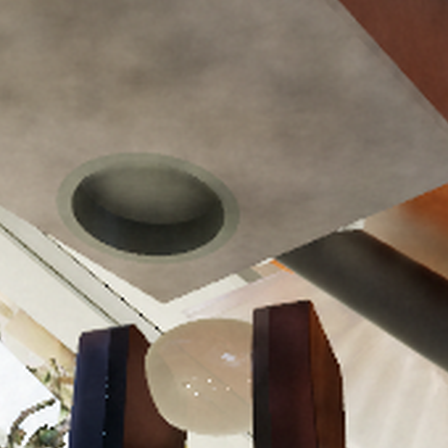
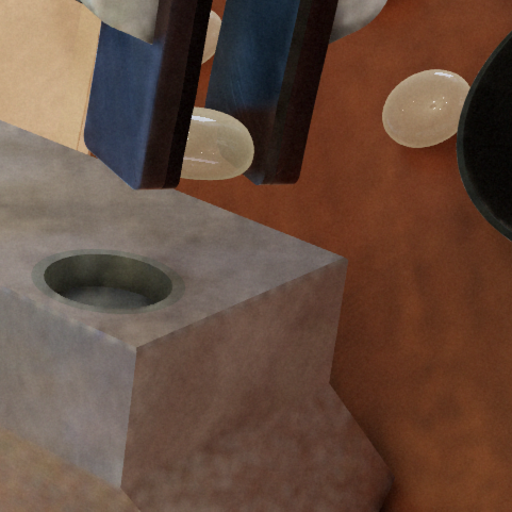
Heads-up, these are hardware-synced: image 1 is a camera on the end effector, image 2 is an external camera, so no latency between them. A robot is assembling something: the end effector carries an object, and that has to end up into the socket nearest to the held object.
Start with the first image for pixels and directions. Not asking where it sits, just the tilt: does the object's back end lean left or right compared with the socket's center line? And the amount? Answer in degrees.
Right, 0.4 deg
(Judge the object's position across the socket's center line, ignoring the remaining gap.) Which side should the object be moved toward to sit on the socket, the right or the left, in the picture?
left
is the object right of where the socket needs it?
yes
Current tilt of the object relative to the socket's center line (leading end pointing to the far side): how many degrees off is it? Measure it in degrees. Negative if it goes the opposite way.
+7.1
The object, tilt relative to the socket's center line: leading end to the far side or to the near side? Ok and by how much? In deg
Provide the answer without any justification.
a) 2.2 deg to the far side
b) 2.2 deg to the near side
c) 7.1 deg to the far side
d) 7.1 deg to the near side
c
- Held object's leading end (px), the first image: [219, 351]
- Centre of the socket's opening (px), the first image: [148, 212]
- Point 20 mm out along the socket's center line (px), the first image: [132, 336]
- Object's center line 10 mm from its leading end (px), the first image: [216, 416]
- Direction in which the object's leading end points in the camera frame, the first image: [0.01, -0.79, 0.61]
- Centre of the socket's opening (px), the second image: [108, 280]
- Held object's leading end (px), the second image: [191, 170]
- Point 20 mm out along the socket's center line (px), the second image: [120, 168]
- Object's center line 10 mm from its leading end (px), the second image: [198, 110]
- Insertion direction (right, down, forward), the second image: [-0.09, 0.92, 0.38]
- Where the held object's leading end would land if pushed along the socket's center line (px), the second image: [177, 286]
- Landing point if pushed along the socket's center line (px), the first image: [228, 223]
